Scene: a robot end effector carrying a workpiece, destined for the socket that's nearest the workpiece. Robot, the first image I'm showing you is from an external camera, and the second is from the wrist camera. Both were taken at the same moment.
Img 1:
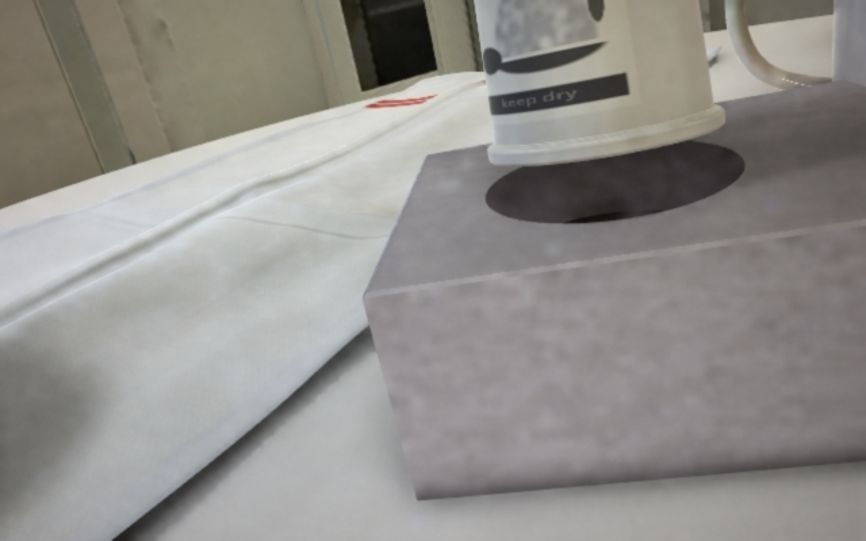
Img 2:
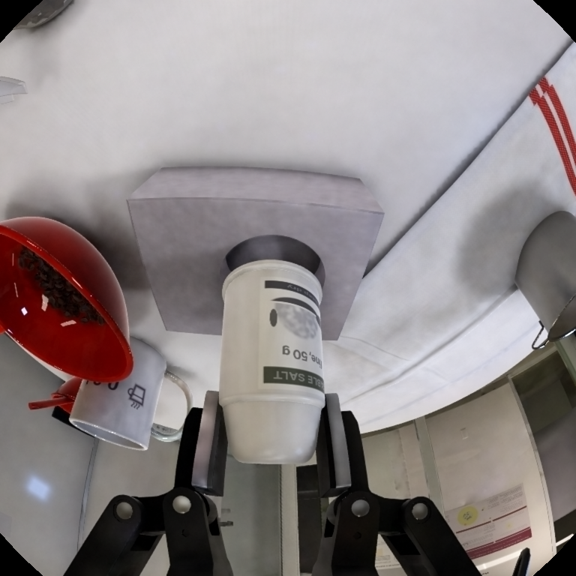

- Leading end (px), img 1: (602, 142)
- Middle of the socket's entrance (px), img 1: (608, 176)
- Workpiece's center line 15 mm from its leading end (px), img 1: (592, 65)
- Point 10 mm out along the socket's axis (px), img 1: (602, 127)
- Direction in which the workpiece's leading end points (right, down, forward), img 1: [0.19, 0.95, 0.25]
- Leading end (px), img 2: (272, 294)
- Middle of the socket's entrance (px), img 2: (272, 280)
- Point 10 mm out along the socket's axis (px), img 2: (271, 295)
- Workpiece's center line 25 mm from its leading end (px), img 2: (270, 343)
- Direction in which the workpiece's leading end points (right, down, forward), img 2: [-0.01, -0.78, 0.63]
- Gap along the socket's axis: 6 mm
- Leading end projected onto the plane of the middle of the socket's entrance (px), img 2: (272, 285)
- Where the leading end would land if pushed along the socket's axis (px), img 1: (605, 172)
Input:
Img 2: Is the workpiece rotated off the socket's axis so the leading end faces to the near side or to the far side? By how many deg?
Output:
7.7° to the near side
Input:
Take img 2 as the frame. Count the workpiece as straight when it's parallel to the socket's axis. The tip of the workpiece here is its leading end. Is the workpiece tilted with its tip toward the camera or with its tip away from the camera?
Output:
It's tilted 7.7° with its tip toward the camera.
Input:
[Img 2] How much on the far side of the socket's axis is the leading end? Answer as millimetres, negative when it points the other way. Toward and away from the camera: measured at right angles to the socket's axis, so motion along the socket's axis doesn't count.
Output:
3
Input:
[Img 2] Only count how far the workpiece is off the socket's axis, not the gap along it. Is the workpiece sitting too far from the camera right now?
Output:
Yes
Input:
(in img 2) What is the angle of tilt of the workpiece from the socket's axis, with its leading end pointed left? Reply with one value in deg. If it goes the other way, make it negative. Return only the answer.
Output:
-0.2
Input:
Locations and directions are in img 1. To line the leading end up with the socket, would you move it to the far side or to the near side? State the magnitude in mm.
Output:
3 mm to the near side
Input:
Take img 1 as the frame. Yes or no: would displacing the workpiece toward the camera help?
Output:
Yes
